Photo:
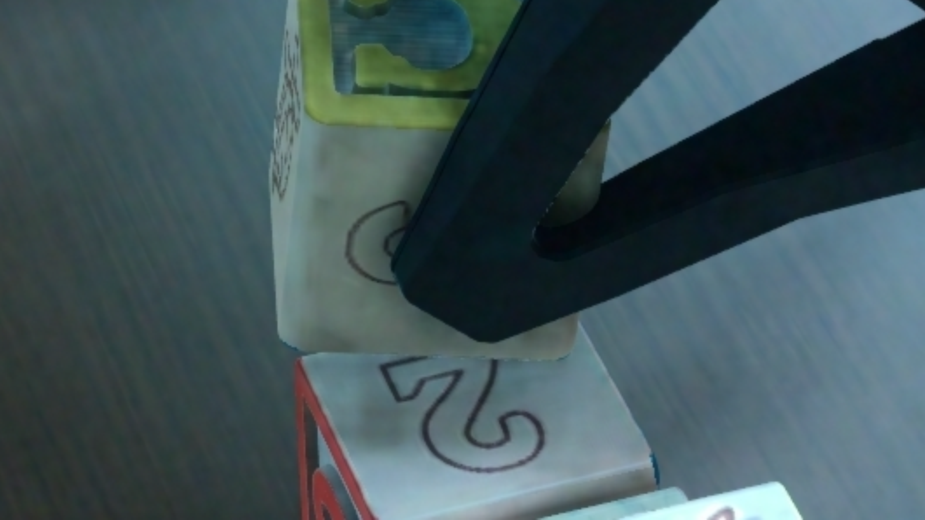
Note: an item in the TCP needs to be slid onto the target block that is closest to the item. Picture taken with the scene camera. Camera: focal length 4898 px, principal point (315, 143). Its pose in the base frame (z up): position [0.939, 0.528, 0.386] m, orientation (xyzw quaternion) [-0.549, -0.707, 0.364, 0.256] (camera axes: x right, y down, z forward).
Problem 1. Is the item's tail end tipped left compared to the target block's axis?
no
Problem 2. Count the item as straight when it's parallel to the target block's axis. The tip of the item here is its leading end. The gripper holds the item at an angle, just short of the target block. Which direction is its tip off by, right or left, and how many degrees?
Left, 7 degrees
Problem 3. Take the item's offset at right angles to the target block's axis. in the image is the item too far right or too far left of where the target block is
too far left
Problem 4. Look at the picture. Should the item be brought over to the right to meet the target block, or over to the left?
right
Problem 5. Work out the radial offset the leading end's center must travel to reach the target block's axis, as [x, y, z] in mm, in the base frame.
[5.3, 6.9, 0.0]
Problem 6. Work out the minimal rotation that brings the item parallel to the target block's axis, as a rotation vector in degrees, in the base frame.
[7, 0, 0]
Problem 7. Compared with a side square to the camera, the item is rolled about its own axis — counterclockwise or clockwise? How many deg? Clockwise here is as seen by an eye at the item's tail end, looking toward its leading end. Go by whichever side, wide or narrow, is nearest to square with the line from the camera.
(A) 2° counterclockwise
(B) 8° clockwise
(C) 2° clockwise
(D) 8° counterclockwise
D
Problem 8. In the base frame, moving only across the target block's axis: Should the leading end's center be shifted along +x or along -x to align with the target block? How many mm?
+x, 5 mm
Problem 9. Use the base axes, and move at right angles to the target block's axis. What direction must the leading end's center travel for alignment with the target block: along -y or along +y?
+y
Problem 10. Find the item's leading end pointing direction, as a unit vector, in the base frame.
[0.01, -0.13, -0.99]
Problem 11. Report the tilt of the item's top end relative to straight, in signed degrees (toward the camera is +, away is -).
+2°
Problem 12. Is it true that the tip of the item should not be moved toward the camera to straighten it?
No
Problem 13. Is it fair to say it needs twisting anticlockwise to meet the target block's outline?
Yes
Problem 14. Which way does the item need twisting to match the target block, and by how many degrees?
Counterclockwise, 14°
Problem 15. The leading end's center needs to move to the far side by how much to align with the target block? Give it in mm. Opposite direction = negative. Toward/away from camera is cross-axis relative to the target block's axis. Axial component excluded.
-7
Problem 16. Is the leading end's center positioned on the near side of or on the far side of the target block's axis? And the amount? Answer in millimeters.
far side, 7 mm
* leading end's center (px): (418, 262)
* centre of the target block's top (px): (473, 405)
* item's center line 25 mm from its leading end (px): (444, 70)
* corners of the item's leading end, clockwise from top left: (267, 163), (551, 175), (576, 365), (278, 353)
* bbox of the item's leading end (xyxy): [267, 163, 576, 365]
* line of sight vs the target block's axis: 50°
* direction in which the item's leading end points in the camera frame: [-0.09, 0.78, 0.62]
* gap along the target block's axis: 13 mm
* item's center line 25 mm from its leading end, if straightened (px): (412, 65)
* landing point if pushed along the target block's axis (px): (421, 363)
